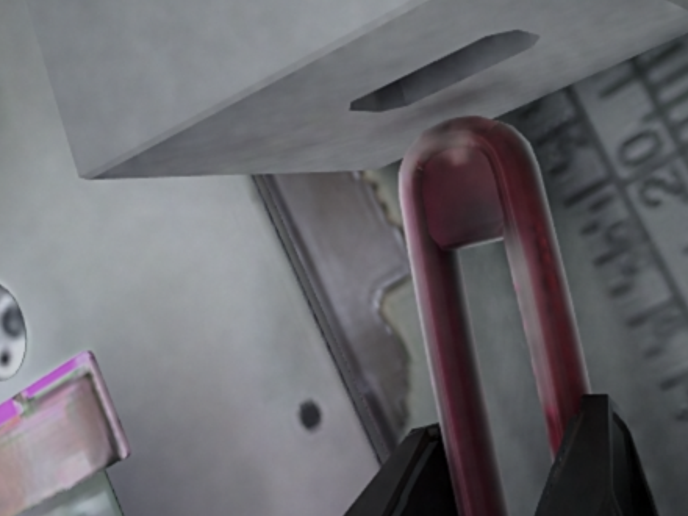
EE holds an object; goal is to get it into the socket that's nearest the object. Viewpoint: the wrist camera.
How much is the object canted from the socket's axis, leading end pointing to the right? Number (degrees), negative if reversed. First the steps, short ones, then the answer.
Leading end at (456, 120)
50 mm back along its center line: (530, 496)
If it were straight, that would be at (577, 484)
The difference has a component of 48.5 px to the left
At about 7.74 px/mm, that's 48.5 / 7.74 = 6.3 mm
Its rear end leans asin(6.3 / 50) = 7° that way, so its leading end points to the right
=> 7

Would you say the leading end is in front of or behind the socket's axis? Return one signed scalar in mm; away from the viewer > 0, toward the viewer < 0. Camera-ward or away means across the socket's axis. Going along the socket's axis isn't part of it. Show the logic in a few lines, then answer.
Leading end at (456, 120), socket at (443, 74)
Gap along the axis ≈ 2.5 mm
Pushed straight in, it lands at (450, 103)
Its miss has a component of 30.0 px away from the viewer
Scale that way ≈ 1.84 px/mm
Offset = 30.0 / 1.84 = 16.3 mm
=> 16.3

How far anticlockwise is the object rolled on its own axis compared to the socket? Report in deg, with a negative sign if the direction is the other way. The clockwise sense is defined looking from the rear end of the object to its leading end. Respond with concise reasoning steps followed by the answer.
Across its leading end, its midline runs from (419, 131) to (494, 109)
Matched to the socket, that would run from (421, 131) to (493, 109)
So it's rolled about 5° clockwise
=> -5

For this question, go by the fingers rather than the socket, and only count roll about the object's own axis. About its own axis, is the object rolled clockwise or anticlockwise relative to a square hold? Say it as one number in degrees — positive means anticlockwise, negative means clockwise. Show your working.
Across its leading end, its midline runs from (419, 131) to (494, 109)
Square in the fingers, that would run from (422, 131) to (492, 109)
So it's rolled about 7° clockwise
=> -7

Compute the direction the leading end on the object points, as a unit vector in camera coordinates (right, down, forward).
[-0.19, -0.98, 0.07]

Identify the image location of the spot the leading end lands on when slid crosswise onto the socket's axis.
(449, 94)

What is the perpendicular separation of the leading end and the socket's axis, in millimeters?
16.3 mm
